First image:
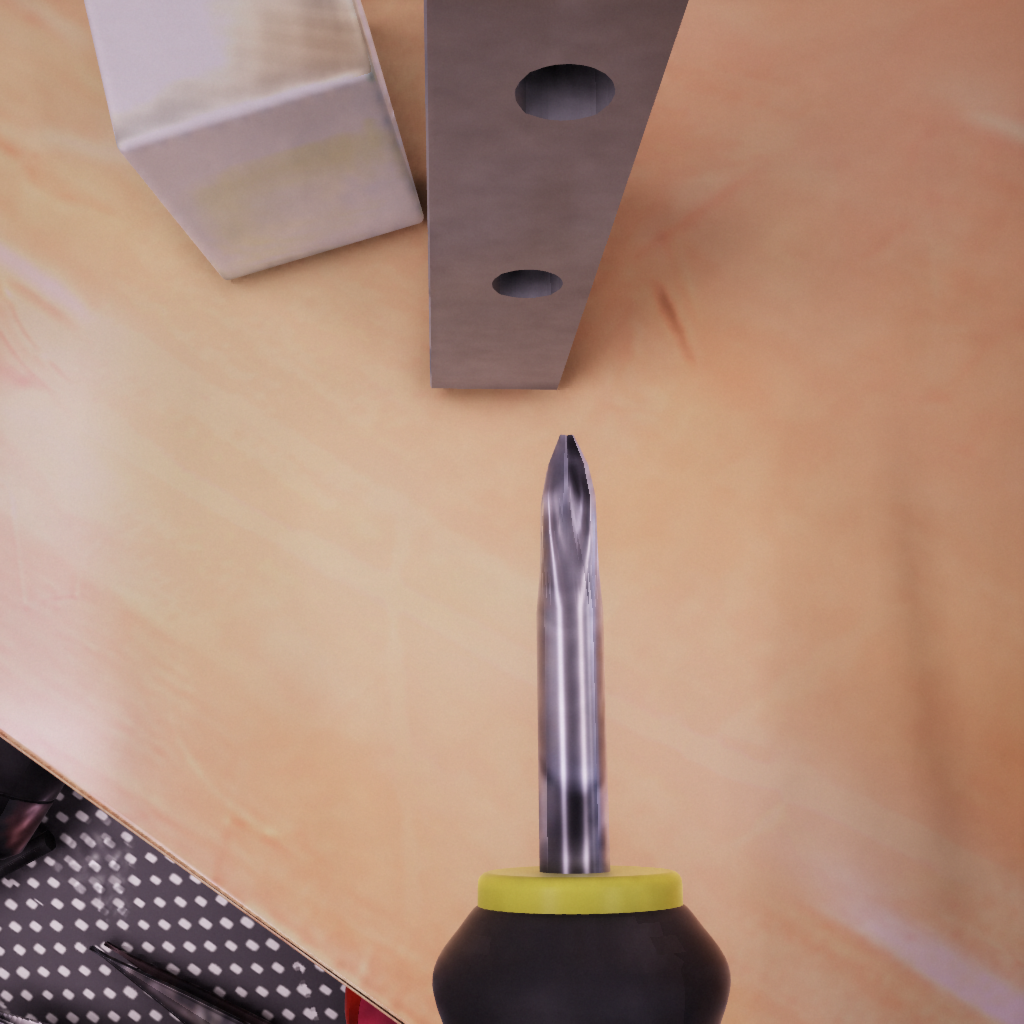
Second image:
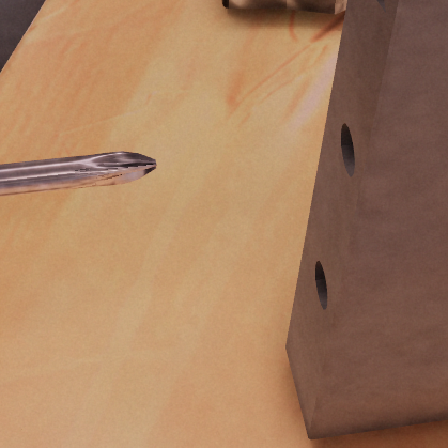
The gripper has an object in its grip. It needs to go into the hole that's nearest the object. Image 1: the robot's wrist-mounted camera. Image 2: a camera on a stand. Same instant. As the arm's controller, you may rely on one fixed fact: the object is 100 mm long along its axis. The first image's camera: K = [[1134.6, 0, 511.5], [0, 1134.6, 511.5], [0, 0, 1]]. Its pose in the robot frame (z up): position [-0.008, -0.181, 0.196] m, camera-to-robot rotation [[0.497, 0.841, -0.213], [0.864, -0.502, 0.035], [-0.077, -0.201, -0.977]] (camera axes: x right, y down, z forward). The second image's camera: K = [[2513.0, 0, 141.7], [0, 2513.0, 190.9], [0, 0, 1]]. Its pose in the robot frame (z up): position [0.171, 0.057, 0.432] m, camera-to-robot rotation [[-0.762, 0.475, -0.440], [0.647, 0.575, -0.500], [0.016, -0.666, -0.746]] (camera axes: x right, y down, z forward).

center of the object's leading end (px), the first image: [566, 436]
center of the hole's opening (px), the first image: [564, 94]
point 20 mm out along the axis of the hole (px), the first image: [567, 284]
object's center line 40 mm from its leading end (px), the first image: [574, 906]
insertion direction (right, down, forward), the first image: [-0.01, -0.98, 0.20]
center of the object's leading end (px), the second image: [155, 164]
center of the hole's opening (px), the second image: [347, 150]
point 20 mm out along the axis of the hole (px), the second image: [240, 164]
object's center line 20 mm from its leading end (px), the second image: [46, 175]
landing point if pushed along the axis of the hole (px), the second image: [348, 138]
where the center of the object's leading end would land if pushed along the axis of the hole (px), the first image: [559, 78]
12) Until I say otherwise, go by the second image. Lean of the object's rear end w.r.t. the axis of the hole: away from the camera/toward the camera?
toward
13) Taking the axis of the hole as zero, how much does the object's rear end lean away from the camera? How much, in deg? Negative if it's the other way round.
-2
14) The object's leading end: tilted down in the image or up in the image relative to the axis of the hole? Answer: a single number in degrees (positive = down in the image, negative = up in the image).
1
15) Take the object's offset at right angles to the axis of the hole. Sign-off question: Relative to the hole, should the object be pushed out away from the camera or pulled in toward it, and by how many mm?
Out away from the camera, 1.8 mm
